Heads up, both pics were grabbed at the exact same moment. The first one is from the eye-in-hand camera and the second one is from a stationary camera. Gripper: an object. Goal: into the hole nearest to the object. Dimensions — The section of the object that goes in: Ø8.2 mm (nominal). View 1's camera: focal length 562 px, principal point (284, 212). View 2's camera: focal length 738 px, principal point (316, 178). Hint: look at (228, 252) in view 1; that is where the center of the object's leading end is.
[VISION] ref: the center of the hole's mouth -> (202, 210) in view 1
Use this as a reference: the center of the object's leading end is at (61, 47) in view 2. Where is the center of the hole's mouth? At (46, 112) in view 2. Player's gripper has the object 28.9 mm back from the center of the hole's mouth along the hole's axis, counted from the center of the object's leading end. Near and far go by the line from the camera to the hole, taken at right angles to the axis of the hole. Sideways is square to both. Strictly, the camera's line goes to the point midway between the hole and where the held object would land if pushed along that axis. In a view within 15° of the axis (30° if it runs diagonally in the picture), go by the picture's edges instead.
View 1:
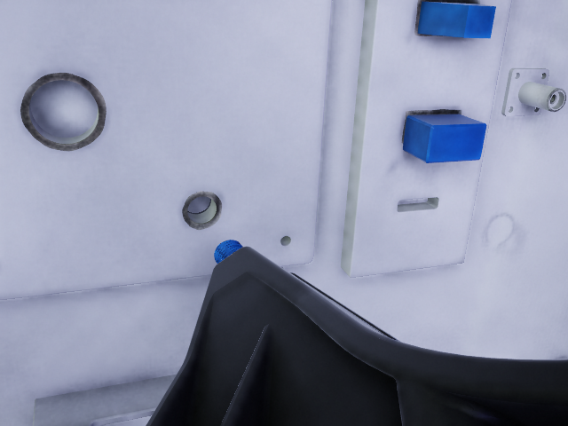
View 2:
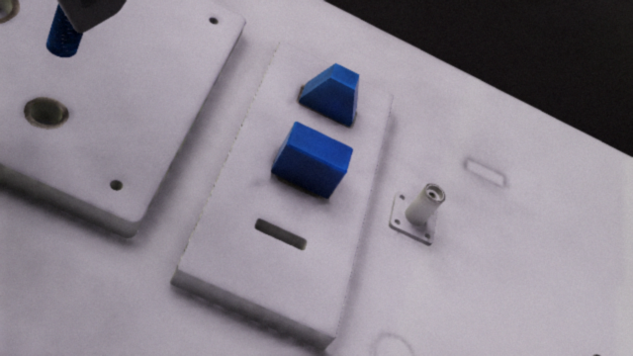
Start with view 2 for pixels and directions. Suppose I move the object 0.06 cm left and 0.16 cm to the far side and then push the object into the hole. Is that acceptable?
Not yet. Swing the object's tail end 5° left, pivoting on its leading end. Then make that move, and guide it straight in.
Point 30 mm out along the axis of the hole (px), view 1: (225, 250)
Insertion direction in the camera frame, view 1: [-0.33, -0.36, 0.87]
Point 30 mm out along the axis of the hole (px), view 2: (60, 40)
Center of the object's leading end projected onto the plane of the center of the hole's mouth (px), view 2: (47, 117)
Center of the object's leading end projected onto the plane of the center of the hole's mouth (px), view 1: (205, 213)
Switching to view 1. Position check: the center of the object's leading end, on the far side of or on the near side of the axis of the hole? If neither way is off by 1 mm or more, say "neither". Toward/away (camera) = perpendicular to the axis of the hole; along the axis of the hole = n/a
Far side
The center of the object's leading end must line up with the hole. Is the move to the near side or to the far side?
Near side
